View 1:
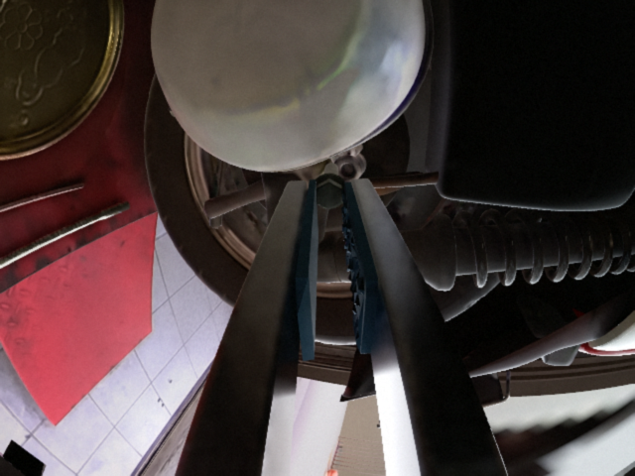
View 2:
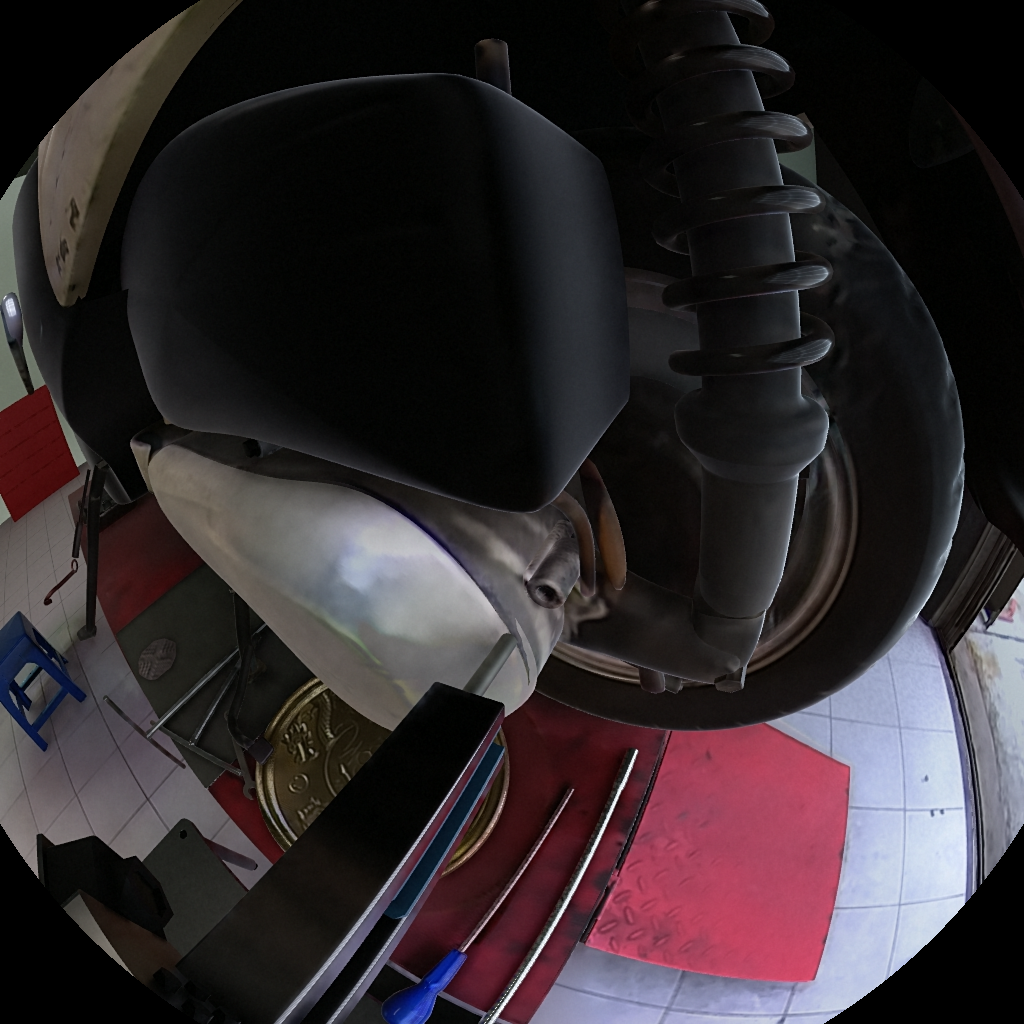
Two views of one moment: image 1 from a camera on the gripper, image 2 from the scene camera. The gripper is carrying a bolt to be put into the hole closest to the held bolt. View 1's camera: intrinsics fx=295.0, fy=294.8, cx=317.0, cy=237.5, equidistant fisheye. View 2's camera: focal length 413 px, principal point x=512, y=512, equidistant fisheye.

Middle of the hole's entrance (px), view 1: x=346, y=169
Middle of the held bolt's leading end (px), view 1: x=331, y=168
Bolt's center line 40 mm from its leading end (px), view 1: x=328, y=196
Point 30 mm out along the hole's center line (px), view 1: x=335, y=179
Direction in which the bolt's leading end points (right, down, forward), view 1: [0.07, -0.43, 0.90]
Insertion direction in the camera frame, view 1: [0.25, -0.36, 0.90]
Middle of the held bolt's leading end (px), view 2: x=509, y=639
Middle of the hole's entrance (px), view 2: x=544, y=594
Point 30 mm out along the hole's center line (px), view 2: x=504, y=656
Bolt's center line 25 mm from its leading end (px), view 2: x=474, y=689
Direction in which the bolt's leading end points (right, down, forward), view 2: [0.40, -0.37, 0.84]
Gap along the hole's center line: 20.8 mm
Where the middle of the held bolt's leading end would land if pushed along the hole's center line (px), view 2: x=536, y=598
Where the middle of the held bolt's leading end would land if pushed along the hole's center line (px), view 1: x=340, y=163
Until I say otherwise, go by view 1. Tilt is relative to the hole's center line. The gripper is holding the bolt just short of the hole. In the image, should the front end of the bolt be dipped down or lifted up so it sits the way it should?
down
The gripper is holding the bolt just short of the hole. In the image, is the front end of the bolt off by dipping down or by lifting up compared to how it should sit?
up
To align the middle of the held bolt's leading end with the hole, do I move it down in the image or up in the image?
Down
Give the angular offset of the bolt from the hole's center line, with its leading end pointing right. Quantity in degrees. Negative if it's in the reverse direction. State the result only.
-11
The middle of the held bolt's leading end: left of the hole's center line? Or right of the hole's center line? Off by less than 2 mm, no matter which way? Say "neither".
Left
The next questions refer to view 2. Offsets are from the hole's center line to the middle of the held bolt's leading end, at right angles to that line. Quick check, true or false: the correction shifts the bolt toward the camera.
True
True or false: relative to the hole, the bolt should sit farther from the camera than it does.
False
